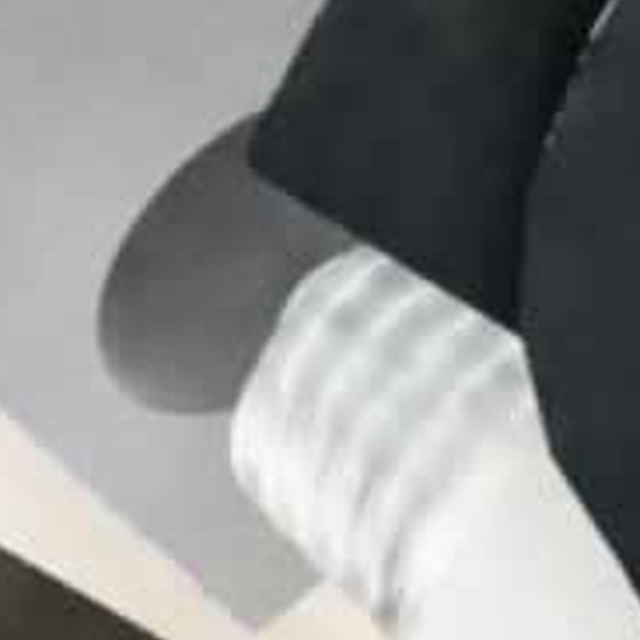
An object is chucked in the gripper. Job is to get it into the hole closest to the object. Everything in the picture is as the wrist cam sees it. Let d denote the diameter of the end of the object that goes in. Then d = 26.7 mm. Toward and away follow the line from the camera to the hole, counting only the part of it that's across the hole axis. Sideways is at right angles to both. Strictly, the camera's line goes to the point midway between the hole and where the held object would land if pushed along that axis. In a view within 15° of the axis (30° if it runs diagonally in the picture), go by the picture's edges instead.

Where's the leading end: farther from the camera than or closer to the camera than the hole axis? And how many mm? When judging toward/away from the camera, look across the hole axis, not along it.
farther, 4.7 mm
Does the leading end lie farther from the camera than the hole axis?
yes
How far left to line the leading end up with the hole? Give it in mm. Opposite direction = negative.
0.1
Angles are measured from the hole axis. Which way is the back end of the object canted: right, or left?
It's canted right.
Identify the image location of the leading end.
(315, 297)
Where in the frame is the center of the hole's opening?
(282, 258)
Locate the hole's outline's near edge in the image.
(193, 154)
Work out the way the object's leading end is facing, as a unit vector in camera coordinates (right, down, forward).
[-0.65, -0.63, 0.43]
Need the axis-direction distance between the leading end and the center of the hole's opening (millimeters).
1.0 mm
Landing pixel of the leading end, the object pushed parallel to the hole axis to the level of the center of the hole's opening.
(308, 288)
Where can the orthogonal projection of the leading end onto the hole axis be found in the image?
(289, 268)
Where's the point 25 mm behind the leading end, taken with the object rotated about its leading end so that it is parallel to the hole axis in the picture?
(526, 545)
